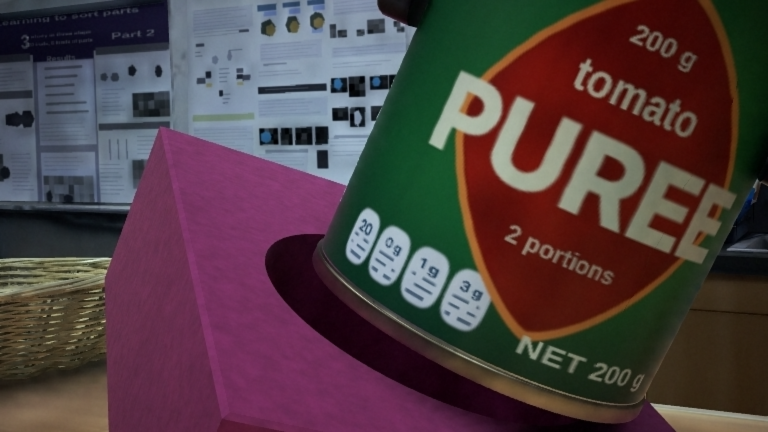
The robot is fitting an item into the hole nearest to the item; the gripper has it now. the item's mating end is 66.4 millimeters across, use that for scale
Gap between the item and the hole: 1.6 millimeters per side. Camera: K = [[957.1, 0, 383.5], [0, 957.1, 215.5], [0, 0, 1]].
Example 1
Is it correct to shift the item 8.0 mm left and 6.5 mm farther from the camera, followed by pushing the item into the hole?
No. Swing the item's back end 5.5° closer to the camera, pivoting on its leading end. Then make that move, and push it straight in.
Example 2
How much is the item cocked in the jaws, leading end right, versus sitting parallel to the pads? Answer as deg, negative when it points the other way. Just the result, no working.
-0.2
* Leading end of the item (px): [473, 327]
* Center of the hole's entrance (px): [431, 318]
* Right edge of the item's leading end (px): [637, 406]
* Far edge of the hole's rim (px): [456, 274]
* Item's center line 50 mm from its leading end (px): [591, 82]
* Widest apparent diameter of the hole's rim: 360 px
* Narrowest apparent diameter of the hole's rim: 122 px
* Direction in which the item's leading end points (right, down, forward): [-0.40, 0.90, 0.17]
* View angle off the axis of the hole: 70.5°
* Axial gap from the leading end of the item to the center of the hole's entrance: 4.4 mm
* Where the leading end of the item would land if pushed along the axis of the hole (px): [464, 347]
